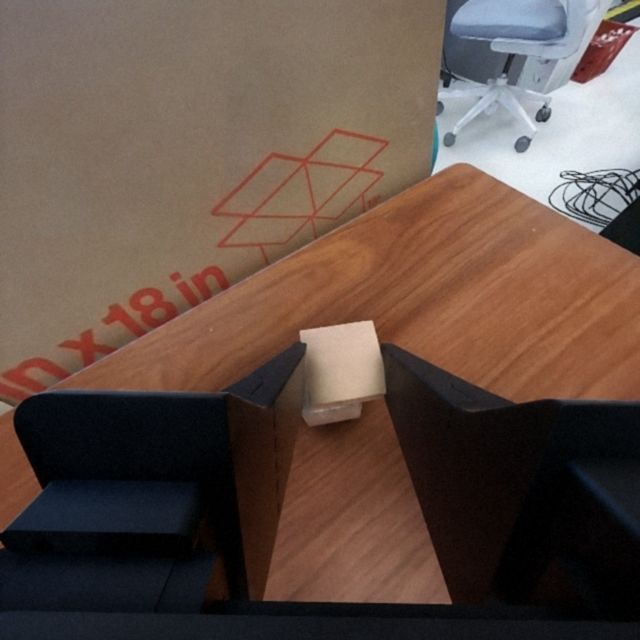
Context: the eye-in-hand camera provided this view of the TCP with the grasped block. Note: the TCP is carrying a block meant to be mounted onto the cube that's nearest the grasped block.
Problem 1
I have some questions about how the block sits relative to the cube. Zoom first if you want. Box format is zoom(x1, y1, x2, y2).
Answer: zoom(220, 310, 410, 500)
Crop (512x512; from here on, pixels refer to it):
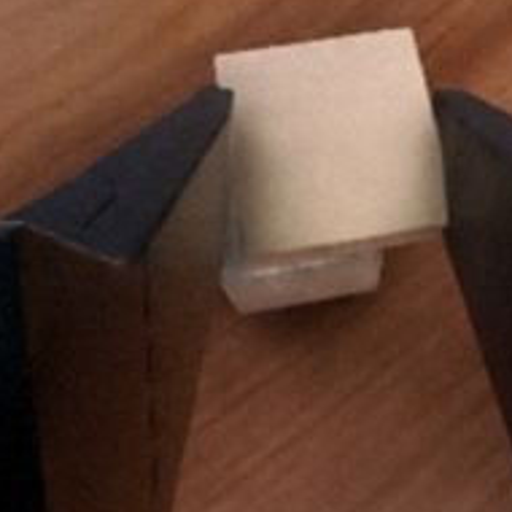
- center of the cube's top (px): (288, 187)
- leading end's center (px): (323, 161)
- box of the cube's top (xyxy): [200, 101, 386, 284]
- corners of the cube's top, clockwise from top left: (200, 125), (351, 101), (386, 256), (218, 284)
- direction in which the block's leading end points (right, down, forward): [-0.01, 0.39, 0.92]
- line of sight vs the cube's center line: 18°
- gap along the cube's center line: 19.3 mm
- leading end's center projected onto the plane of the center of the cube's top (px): (324, 199)

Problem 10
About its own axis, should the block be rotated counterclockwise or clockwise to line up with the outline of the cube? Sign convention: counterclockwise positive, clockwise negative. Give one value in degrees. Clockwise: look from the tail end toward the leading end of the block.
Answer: -1

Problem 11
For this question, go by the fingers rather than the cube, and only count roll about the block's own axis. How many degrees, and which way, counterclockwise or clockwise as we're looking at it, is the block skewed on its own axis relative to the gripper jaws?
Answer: 10 degrees counterclockwise

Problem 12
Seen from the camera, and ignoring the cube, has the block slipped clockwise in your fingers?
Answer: No

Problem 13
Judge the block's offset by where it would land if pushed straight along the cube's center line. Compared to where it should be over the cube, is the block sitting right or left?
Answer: right

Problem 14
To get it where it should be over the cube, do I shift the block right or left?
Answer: left

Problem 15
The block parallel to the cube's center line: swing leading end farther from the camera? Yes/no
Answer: no

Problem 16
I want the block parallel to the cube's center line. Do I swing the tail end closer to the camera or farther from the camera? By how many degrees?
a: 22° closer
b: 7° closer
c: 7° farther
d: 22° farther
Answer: c

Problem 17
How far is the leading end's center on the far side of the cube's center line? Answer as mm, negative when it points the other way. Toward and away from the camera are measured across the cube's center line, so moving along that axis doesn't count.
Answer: -2.6
